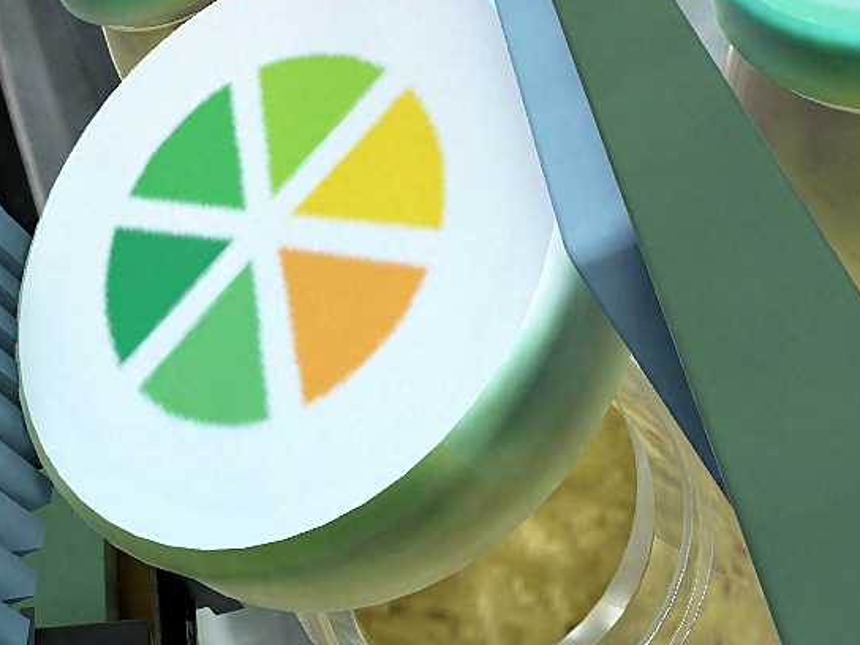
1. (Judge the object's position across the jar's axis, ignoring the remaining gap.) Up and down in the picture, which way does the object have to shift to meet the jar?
Down

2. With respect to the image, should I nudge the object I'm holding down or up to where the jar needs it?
down

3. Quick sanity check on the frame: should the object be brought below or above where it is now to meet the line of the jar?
Below

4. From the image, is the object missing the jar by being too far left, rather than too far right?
No

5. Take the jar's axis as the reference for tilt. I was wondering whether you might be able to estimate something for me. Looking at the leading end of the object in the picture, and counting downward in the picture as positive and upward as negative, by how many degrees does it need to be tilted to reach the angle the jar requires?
+5°

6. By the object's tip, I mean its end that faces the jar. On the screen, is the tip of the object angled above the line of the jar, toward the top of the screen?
Yes

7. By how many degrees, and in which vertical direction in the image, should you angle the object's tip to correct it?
5° down

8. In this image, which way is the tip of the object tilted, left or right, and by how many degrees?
Right, 4 degrees
